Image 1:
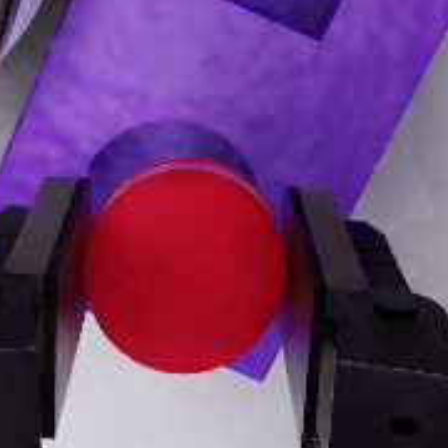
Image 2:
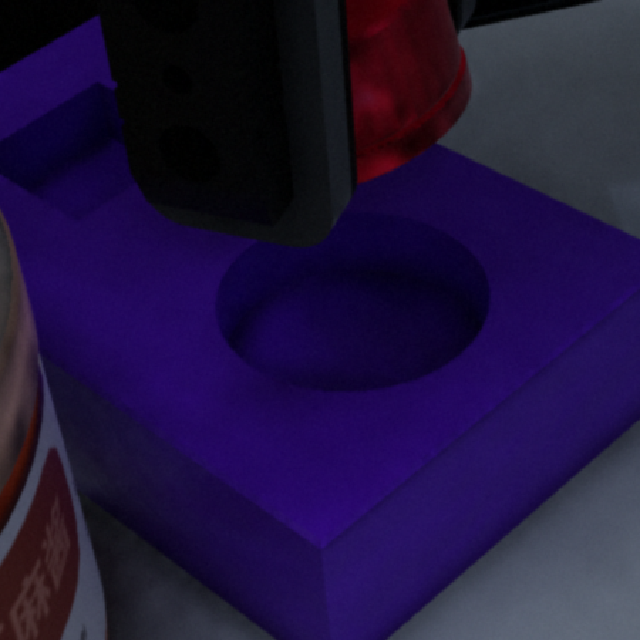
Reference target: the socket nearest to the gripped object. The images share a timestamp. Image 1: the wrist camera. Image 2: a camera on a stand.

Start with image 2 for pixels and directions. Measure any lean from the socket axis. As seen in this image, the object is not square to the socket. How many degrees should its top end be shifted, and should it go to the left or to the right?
13 degrees, to the right
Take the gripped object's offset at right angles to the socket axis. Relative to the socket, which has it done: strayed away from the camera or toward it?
away
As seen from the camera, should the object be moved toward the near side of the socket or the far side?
near
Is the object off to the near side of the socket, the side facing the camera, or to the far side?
far
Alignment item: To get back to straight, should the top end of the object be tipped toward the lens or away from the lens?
The top end should be tipped 6° toward the lens.
